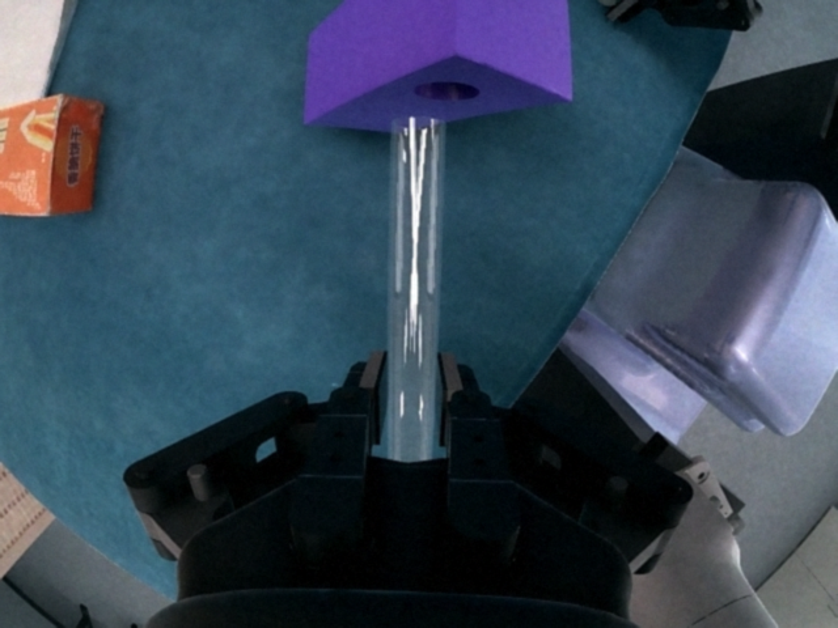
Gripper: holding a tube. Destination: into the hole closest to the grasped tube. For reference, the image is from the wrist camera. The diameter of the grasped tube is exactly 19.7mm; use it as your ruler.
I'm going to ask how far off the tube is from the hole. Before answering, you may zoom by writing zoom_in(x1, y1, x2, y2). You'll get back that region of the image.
zoom_in(250, 30, 560, 340)
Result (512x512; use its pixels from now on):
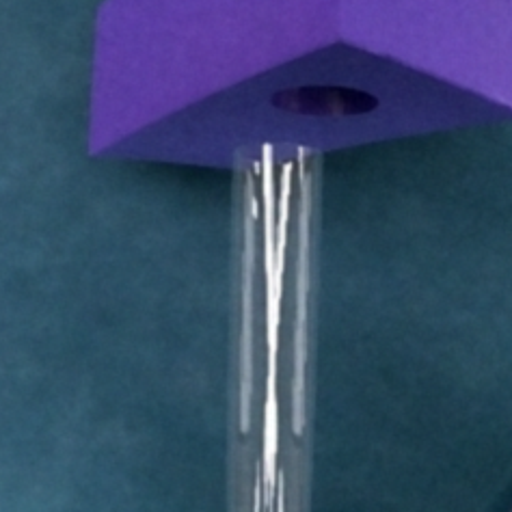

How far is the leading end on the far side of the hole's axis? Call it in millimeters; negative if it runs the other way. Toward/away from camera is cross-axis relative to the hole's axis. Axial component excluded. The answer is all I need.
-3.5

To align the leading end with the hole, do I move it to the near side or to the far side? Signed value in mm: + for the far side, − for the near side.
3.5

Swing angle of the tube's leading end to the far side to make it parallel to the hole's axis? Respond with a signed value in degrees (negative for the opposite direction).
-2

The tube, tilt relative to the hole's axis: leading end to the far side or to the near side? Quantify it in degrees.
Far side, 2°

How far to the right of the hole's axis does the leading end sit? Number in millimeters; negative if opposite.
-10.0

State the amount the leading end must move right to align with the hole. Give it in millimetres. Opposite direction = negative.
10.0
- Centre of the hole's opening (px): (324,101)
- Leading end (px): (278,152)
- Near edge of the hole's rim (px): (326,85)
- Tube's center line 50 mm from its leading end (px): (271,373)
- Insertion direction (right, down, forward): [0.02, -0.96, -0.27]
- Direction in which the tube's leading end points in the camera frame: [0.03, -0.97, -0.25]
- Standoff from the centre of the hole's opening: 13.4 mm
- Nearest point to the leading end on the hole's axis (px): (323,156)
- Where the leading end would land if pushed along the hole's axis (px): (279,96)
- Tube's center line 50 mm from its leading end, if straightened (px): (273,373)
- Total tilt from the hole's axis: 2°
